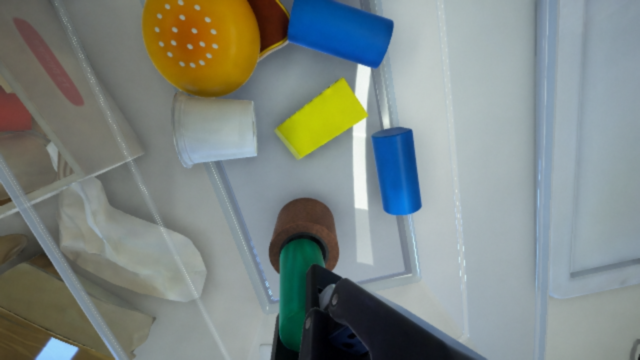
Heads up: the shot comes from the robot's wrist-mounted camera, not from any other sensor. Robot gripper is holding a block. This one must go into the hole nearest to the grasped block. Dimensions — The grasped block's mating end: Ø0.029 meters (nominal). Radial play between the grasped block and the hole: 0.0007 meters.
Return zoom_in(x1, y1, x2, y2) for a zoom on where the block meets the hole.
zoom_in(250, 200, 370, 320)
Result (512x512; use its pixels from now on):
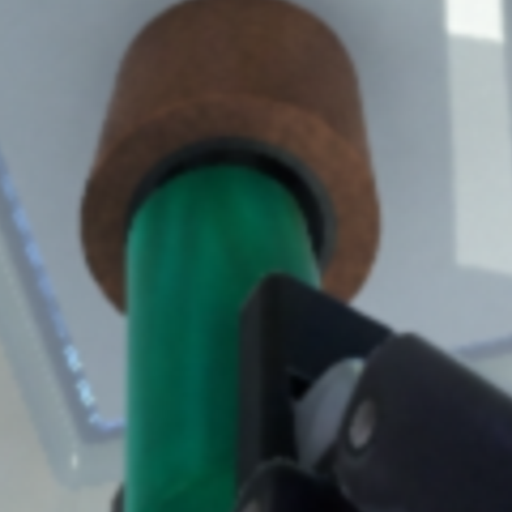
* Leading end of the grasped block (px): [217, 241]
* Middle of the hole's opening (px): [230, 232]
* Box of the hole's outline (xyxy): [136, 148, 324, 311]
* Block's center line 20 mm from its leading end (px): [225, 323]
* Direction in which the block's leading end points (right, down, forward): [-0.12, -0.33, 0.94]
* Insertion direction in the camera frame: [-0.03, -0.31, 0.95]
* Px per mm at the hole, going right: 6.2
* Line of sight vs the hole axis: 34 degrees
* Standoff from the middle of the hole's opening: 2.9 mm
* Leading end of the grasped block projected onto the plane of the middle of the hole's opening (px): [218, 230]

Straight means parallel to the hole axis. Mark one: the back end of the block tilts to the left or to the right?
right
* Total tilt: 6 degrees
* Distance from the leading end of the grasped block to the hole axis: 2.0 mm
